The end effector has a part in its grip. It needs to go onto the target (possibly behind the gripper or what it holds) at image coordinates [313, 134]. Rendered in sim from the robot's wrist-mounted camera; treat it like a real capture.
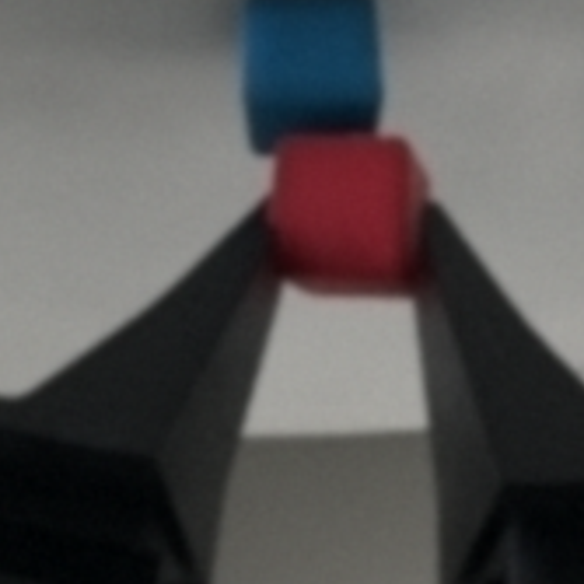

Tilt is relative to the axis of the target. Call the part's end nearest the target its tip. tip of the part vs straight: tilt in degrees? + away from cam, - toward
-5°

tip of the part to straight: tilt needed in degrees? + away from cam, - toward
+5°

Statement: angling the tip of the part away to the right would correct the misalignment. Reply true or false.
false

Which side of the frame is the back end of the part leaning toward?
Left

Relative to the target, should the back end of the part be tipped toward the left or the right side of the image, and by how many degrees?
Toward the right side, 7 degrees

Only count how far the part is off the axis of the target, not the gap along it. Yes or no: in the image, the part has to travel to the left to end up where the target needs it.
Yes

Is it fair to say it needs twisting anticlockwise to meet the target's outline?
No

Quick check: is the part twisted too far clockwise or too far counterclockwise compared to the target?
counterclockwise

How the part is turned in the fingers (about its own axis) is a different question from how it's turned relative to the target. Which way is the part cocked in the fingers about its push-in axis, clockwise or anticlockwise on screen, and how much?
anticlockwise, 15°
